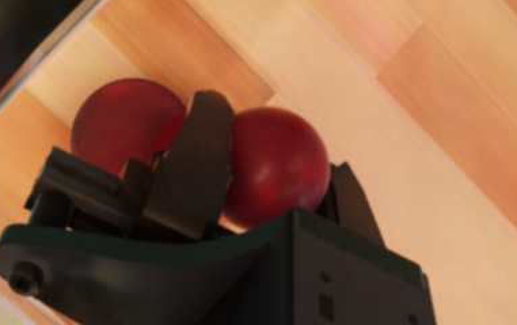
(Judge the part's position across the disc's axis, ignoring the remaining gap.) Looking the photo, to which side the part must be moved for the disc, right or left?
Left
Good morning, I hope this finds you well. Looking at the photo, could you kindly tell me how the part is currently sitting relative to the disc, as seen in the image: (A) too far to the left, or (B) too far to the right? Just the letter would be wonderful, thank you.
B
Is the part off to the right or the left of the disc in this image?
The right
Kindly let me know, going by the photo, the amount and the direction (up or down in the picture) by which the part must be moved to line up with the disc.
Up, 8.3 mm
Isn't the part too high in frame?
No
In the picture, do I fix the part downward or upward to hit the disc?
Fix it upward in the picture.
